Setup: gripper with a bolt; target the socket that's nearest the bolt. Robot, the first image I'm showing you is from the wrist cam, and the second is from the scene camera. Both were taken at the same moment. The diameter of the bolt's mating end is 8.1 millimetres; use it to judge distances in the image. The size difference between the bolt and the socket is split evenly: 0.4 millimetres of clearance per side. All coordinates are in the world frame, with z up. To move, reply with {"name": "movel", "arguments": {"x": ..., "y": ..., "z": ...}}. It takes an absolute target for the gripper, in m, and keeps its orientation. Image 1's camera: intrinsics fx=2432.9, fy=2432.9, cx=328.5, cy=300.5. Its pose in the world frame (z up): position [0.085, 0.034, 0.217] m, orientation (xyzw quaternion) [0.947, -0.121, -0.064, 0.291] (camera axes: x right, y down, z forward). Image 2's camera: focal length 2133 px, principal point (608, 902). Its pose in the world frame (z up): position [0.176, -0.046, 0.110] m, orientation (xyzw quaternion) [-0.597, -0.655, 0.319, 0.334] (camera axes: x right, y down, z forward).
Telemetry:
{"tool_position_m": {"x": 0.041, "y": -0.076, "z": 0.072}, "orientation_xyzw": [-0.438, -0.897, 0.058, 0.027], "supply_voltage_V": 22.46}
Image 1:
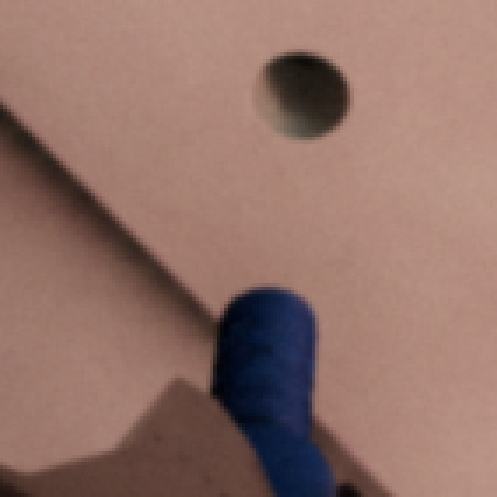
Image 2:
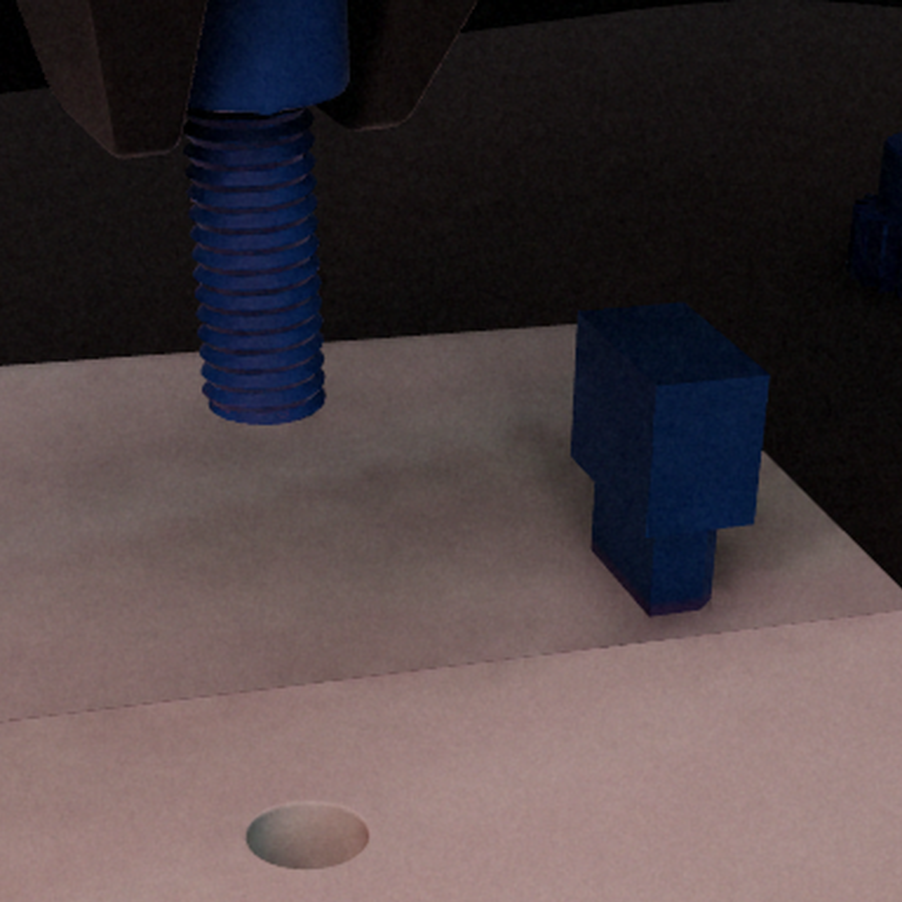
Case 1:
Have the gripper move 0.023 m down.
{"name": "movel", "arguments": {"x": 0.041, "y": -0.076, "z": 0.049}}
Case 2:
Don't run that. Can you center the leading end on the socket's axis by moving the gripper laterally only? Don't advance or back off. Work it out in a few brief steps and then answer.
Now at {"x": 0.041, "y": -0.076, "z": 0.072}
Move by {"x": 0.001, "y": 0.002, "z": 0.000}
x: 0.041 + 0.001 = 0.042
y: -0.076 + 0.002 = -0.074
z: 0.072 + 0.000 = 0.072
So: {"name": "movel", "arguments": {"x": 0.042, "y": -0.074, "z": 0.072}}
